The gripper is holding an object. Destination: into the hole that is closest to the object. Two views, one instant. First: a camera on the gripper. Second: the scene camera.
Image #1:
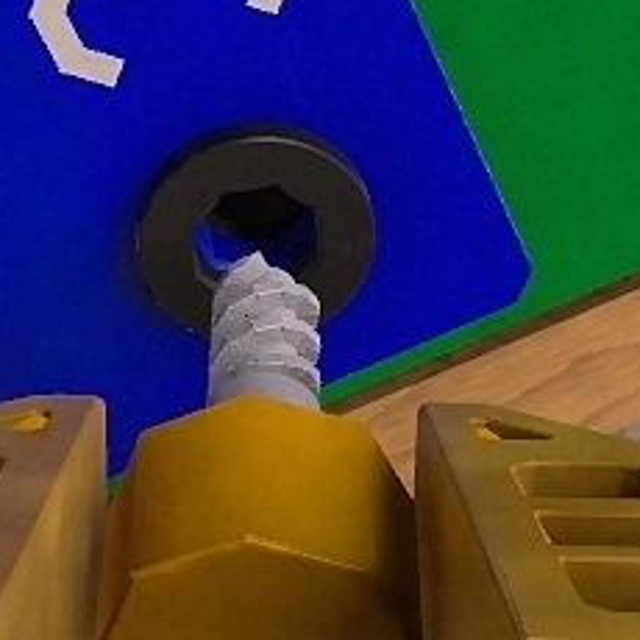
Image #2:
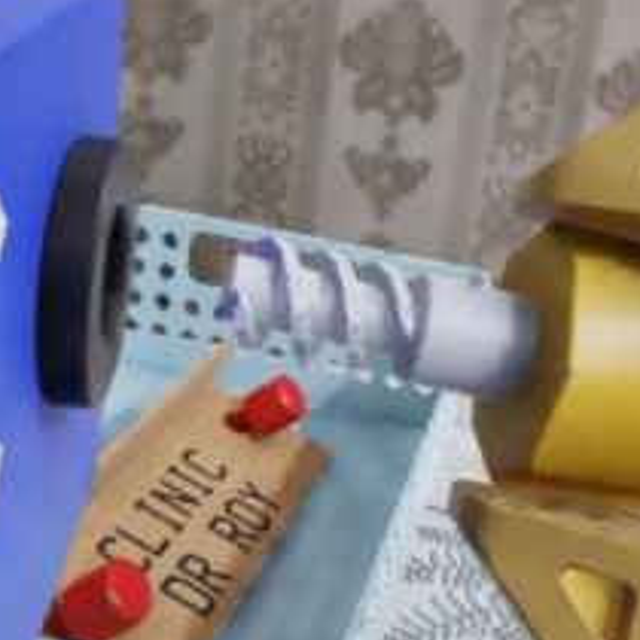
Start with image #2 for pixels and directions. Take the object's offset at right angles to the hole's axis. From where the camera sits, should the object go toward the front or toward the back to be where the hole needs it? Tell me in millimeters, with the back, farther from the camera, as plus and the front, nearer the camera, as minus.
+0.9 mm
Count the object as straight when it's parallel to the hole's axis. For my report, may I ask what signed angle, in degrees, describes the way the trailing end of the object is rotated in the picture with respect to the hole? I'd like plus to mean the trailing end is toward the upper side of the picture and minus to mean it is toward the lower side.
-7.1°
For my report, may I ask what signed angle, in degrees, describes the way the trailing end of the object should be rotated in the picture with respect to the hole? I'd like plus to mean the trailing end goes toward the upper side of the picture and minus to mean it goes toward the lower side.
+7.1°
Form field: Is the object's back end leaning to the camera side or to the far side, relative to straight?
The back end leans 7.6° to the far side.
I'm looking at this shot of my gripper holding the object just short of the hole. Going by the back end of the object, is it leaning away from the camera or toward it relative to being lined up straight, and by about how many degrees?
Away from the camera, 7.6°
